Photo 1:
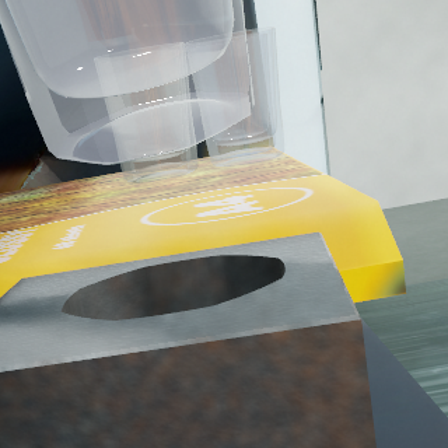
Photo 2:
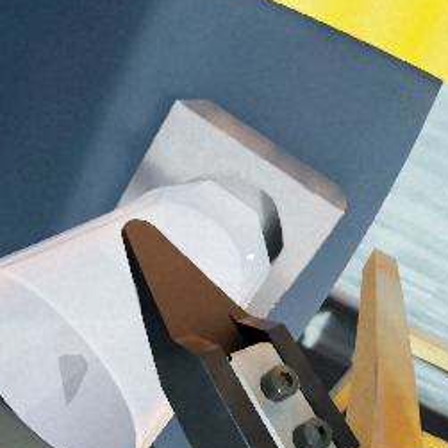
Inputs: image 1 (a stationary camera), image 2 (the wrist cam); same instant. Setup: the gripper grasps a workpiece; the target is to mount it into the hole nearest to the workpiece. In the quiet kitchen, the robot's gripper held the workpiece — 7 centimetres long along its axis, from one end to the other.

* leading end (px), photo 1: (156, 128)
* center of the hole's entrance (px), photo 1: (174, 283)
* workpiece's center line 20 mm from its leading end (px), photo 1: (129, 25)
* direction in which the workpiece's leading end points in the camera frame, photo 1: [0.22, 0.84, 0.50]
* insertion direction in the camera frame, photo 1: [0.17, 0.94, 0.29]
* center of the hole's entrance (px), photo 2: (222, 232)
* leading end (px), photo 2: (207, 241)
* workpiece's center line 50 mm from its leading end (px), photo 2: (100, 331)
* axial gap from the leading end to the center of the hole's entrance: 30 mm
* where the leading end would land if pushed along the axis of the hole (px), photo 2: (235, 217)
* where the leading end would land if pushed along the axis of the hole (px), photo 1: (182, 274)

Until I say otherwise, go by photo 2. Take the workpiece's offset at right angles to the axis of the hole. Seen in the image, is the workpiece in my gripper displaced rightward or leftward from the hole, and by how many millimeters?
Rightward, 5 mm

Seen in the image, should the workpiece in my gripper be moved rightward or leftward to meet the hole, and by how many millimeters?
Leftward, 5 mm

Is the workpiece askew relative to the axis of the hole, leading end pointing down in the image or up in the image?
up

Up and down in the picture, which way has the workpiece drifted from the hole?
Up
